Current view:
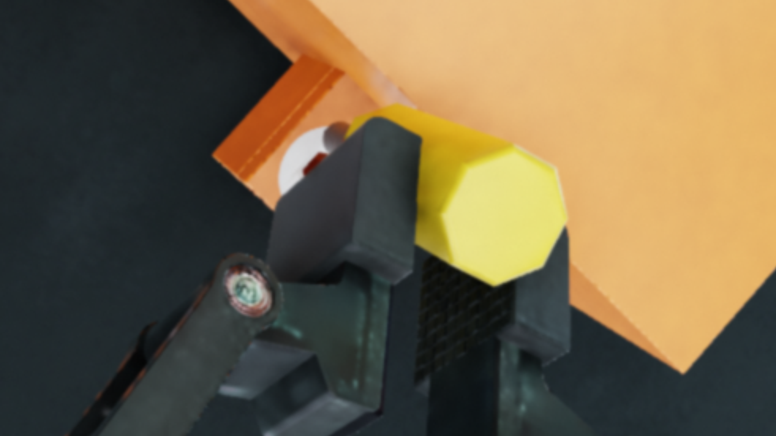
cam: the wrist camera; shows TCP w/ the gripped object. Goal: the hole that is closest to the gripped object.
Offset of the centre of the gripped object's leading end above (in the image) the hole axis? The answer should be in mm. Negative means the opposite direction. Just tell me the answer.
7.7
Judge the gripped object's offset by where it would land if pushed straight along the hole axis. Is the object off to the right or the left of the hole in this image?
The left
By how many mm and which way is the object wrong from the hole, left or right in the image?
1.8 mm left
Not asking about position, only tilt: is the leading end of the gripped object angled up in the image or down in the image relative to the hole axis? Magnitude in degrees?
2° down
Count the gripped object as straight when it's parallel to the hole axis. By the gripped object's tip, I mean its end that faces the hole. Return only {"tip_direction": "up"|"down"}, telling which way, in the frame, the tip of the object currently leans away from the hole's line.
{"tip_direction": "down"}
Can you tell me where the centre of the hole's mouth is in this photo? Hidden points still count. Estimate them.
(326, 176)
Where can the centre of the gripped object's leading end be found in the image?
(330, 134)
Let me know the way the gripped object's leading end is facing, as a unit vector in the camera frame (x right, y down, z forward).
[-0.31, -0.18, 0.93]
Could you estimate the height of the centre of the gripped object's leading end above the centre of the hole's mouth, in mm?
7.1
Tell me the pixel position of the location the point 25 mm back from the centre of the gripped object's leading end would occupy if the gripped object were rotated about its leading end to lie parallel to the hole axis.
(393, 171)
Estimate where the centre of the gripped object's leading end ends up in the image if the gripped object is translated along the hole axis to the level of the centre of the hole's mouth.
(315, 126)
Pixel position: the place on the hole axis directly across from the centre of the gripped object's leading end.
(342, 186)
